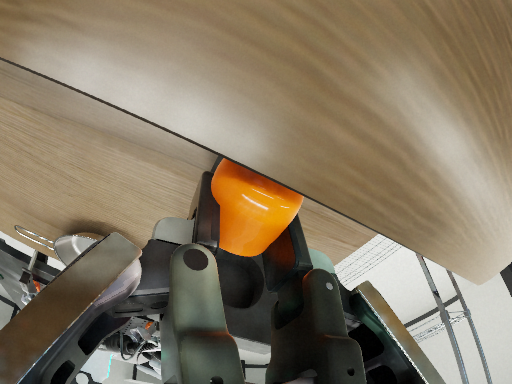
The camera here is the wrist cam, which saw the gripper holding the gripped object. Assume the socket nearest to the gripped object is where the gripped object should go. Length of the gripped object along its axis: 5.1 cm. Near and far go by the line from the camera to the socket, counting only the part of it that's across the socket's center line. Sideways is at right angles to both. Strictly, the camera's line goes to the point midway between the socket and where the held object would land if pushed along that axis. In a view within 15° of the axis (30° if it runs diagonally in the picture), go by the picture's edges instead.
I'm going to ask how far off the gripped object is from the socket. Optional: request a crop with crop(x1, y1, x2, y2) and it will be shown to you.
crop(50, 90, 290, 330)
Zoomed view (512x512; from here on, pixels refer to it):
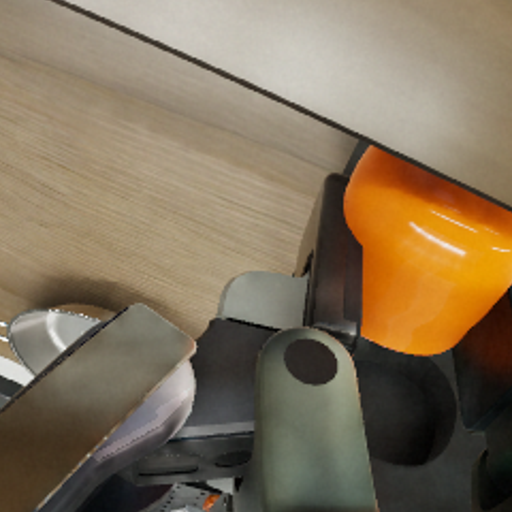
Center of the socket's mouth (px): [390, 398]
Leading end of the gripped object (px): [394, 289]
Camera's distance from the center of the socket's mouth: 13.4 cm
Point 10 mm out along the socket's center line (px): [406, 380]
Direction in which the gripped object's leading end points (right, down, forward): [-0.42, 0.68, 0.60]
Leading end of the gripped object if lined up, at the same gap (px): [455, 322]
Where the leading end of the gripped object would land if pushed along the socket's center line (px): [341, 372]
